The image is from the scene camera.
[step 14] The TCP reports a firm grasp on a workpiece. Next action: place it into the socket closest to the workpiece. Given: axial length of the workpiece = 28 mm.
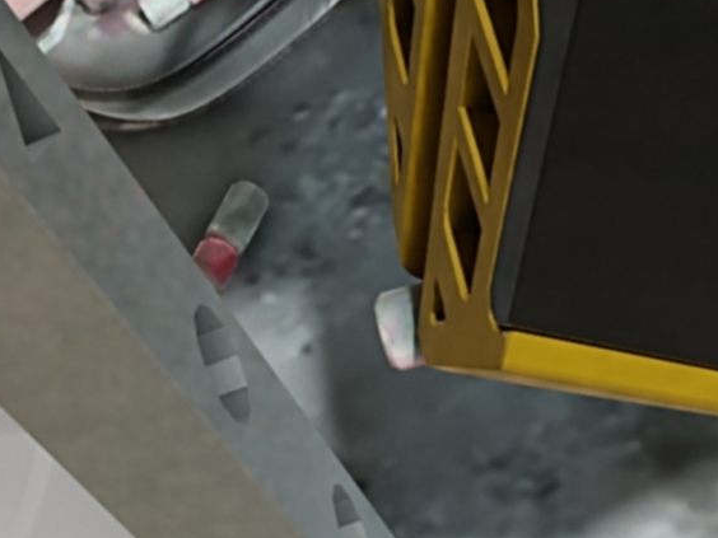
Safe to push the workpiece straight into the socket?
No. Tilt the workpiece's tail end 5.0° up in the image and 5.5° closer to the camera, pivoting on its leading end. Shift the workpiece 0.30 cm up in the image and 0.56 cm farther from the camera. Then slide it straight in.

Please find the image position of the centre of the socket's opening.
(223, 364)

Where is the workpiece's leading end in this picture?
(382, 334)

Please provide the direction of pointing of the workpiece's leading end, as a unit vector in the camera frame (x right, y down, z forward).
[-0.96, 0.25, 0.11]

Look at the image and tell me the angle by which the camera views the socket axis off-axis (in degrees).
74.6

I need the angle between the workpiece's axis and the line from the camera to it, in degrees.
86.2

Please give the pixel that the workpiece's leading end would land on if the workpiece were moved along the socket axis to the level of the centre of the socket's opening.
(219, 395)
